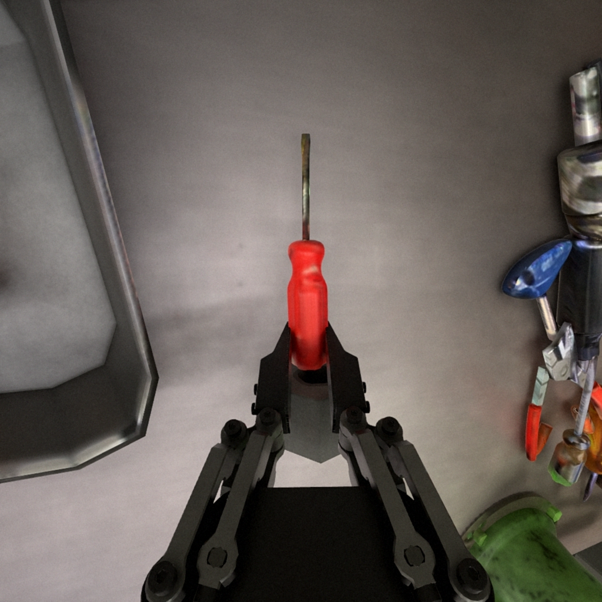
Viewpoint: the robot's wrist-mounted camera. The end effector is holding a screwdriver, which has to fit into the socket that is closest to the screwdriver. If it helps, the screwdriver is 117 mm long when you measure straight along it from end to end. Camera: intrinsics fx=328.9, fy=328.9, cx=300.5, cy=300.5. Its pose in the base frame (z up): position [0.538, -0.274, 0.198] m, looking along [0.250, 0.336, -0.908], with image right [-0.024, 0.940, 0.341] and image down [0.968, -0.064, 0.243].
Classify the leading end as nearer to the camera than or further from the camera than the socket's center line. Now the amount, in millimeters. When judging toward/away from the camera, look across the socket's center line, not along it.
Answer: 5.7 mm nearer
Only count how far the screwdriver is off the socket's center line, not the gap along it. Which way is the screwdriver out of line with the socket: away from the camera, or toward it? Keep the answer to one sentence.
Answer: It is out of line toward the camera.
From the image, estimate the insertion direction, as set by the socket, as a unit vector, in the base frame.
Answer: [1.00, 0.06, 0.00]
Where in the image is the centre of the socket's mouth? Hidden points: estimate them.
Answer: (316, 374)
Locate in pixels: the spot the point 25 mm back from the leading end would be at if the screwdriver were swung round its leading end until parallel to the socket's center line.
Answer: (308, 322)
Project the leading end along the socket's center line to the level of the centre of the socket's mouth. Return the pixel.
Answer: (309, 379)
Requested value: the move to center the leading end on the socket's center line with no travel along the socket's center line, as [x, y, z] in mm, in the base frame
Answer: [-0.4, 5.9, -3.8]
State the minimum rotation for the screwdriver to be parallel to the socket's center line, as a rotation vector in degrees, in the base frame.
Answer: [0, 0, 0]
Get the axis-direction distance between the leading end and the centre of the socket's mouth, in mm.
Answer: 8.5
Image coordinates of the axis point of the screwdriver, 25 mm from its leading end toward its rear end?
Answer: (308, 322)
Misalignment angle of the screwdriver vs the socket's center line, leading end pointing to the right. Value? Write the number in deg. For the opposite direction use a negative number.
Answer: 0
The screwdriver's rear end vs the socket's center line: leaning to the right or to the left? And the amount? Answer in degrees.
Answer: 0°
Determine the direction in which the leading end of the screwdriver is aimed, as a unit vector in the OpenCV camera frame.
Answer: [0.03, 0.96, 0.27]
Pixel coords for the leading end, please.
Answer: (309, 365)
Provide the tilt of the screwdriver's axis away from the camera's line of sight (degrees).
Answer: 63
